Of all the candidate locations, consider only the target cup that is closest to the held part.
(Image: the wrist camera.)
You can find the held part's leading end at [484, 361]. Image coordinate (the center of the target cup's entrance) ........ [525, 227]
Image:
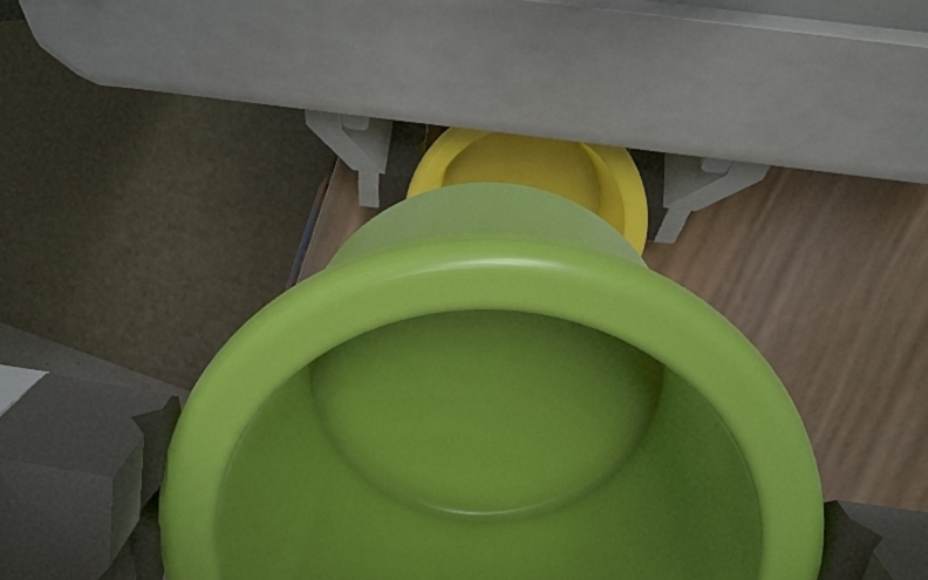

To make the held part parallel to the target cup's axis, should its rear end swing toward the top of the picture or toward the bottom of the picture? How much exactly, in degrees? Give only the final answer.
up, 5°
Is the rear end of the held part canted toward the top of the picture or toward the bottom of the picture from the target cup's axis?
down
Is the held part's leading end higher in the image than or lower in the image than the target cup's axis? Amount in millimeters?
higher, 12.9 mm
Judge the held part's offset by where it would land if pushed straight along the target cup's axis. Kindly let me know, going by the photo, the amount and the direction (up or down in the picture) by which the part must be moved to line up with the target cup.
Down, 12.9 mm
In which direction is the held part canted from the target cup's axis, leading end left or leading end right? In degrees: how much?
0°
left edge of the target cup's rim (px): [425, 225]
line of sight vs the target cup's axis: 12°
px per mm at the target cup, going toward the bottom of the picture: 4.4
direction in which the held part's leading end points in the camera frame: [0.07, -0.43, 0.90]
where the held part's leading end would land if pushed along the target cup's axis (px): [484, 169]
